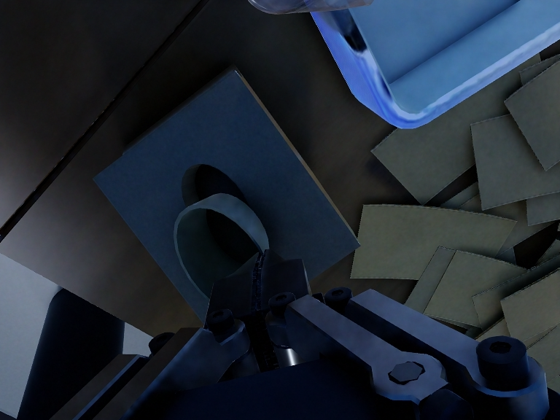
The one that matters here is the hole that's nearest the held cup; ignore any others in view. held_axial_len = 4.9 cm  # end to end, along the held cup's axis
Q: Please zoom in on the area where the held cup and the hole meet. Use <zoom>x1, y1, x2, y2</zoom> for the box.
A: <zoom>170, 120, 370, 320</zoom>
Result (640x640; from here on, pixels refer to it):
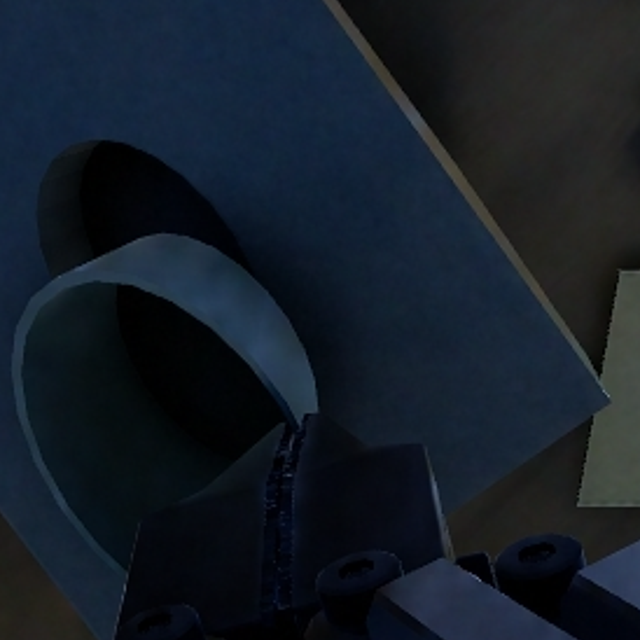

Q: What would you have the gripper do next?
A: Tilt the held cup's rear end 3 deg toward the top of the picture, pivoting on its leading end. Shift the held cup 9.9 mm to the left and 8.8 mm toward the top of the picture. Then slide it straight in.

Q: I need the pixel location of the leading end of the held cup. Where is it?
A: (215, 351)

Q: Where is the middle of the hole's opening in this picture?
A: (151, 276)

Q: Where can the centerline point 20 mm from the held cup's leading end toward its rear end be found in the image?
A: (199, 390)

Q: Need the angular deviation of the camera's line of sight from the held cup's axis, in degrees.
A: 15

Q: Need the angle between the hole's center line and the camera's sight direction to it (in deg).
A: 12

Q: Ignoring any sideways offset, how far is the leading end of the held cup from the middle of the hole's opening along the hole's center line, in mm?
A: Unclear from nearly end-on: roughly 0 to 19 mm. A look from the side would help.

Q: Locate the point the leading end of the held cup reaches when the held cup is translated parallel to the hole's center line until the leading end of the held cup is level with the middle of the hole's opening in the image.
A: (224, 339)

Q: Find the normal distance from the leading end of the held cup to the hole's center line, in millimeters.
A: 13.2
